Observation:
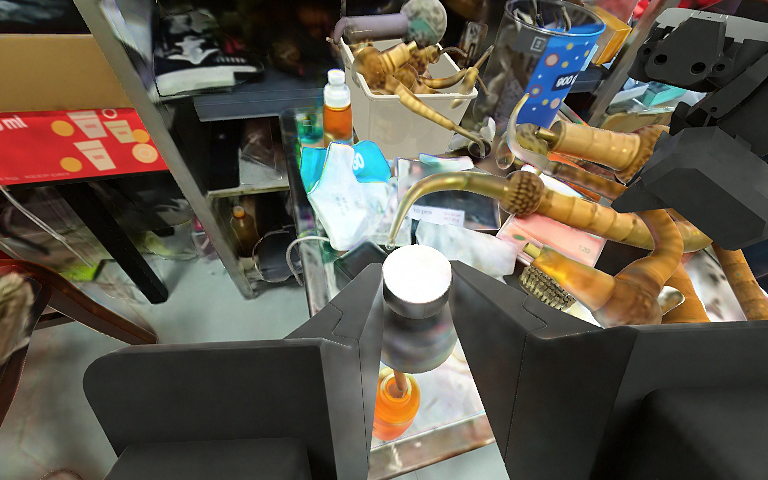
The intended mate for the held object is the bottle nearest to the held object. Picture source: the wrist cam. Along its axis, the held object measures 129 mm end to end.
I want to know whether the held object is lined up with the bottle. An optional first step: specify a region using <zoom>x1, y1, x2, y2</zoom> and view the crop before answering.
<zoom>360, 350, 460, 450</zoom>
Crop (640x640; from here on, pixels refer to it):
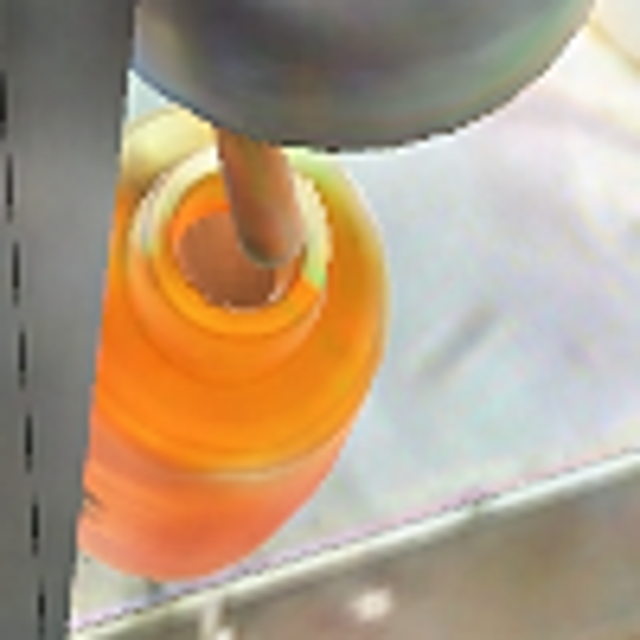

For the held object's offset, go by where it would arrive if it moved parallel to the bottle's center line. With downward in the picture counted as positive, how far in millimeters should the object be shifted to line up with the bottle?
-6.8 mm

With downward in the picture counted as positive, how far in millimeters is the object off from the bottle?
+6.8 mm

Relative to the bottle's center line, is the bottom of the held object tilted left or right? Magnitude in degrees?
Right, 6°

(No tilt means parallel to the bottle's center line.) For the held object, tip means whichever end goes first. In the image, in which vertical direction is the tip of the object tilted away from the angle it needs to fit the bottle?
Down
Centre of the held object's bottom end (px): [269, 233]
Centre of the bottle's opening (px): [238, 236]
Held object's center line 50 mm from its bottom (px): [285, 50]
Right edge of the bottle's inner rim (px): [305, 238]
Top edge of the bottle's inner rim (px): [237, 166]
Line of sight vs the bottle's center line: 15°
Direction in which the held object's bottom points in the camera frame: [0.02, 0.63, 0.77]

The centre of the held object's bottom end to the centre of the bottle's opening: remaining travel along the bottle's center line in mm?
Hard to tell when looking along the axis: probably 22 to 49 mm. A side view would settle it.
